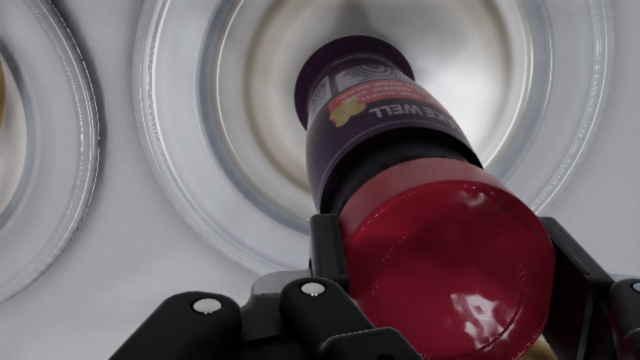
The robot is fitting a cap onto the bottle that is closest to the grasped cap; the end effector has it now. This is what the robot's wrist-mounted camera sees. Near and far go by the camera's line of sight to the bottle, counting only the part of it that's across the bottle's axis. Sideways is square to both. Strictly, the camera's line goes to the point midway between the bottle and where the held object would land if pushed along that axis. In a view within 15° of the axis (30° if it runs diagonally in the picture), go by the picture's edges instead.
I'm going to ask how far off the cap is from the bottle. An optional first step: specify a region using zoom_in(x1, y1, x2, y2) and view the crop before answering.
zoom_in(260, 40, 580, 360)
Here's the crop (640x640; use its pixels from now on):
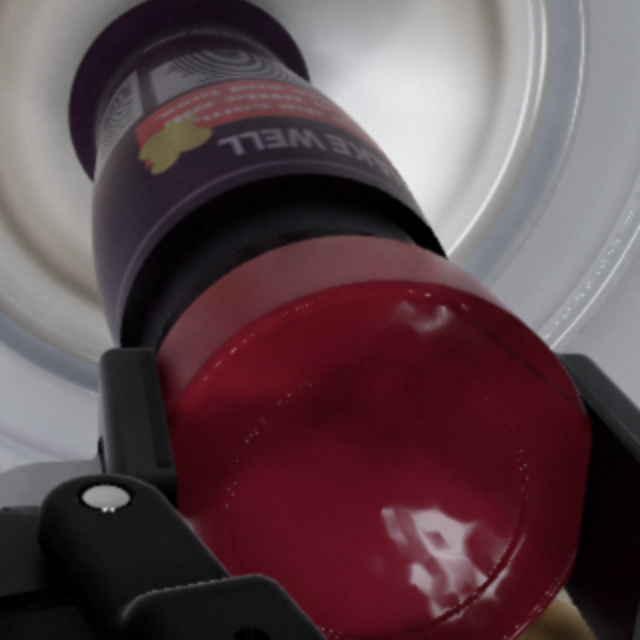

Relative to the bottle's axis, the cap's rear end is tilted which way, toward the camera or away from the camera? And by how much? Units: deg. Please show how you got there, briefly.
If it were straight, the cap would be seen about 36° from end-on
It's seen about 25° from end-on
Its rear end leans 36 - 25 = 11° toward the camera, so its leading end points away from the camera
So: 11° toward

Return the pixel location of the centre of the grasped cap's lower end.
[338, 430]

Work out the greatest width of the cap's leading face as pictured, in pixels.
406

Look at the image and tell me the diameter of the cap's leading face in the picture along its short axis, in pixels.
368

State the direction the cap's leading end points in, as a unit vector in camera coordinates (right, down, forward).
[-0.05, -0.28, 0.96]

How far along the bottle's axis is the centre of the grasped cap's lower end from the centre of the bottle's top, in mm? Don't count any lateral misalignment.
13.9 mm

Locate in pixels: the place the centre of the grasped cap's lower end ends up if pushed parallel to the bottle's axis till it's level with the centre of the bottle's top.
[312, 373]

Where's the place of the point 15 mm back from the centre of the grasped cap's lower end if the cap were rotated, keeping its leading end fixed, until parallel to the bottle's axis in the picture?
[370, 501]
